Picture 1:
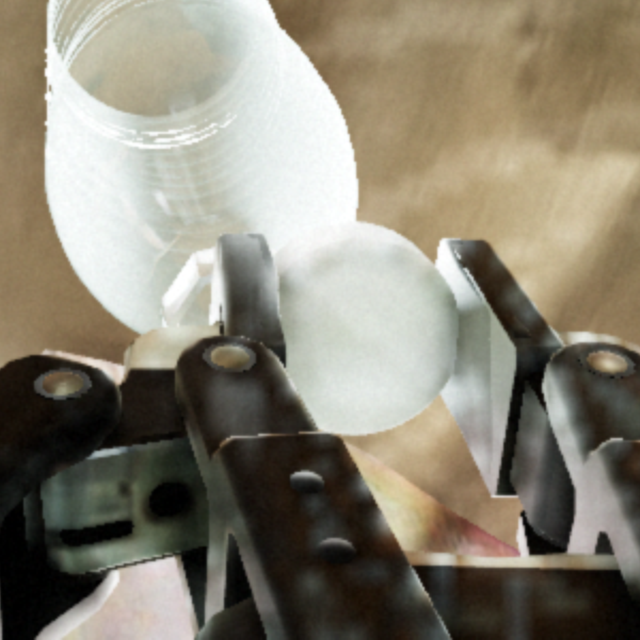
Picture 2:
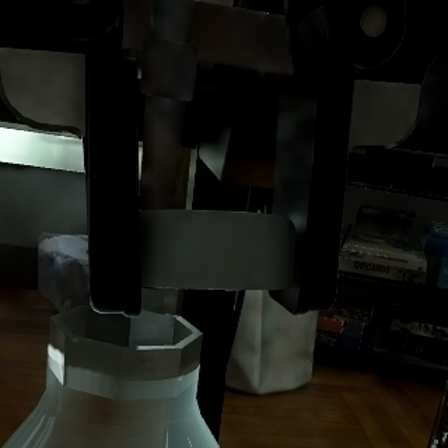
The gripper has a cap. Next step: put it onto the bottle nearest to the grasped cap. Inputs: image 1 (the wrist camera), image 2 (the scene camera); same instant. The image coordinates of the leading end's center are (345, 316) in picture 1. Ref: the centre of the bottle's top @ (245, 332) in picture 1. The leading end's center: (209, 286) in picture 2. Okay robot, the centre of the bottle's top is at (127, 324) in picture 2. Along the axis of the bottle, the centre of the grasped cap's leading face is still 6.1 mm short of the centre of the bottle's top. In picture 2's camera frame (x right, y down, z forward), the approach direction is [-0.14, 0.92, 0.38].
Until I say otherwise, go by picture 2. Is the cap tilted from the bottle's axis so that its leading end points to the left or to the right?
right
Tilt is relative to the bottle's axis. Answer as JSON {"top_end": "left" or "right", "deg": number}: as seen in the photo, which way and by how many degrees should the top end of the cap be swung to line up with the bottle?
{"top_end": "right", "deg": 5}
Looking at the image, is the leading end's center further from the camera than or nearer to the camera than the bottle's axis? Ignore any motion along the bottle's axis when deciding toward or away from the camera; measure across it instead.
further
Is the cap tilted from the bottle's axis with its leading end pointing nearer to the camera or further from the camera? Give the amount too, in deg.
12 degrees nearer
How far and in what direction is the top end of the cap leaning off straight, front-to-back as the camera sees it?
12° away from the camera
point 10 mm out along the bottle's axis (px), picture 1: (254, 366)
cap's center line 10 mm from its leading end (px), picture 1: (357, 337)
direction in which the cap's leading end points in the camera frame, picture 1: [-0.03, -0.26, 0.97]
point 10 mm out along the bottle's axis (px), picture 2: (131, 264)
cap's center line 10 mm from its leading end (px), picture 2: (209, 227)
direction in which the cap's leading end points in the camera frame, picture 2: [-0.03, 0.98, 0.20]
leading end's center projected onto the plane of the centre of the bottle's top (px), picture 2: (205, 319)
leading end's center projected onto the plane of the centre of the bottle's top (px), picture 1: (337, 296)
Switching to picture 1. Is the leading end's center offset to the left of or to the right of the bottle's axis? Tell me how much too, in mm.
15.3 mm right
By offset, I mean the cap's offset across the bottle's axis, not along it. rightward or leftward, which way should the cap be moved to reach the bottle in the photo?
leftward
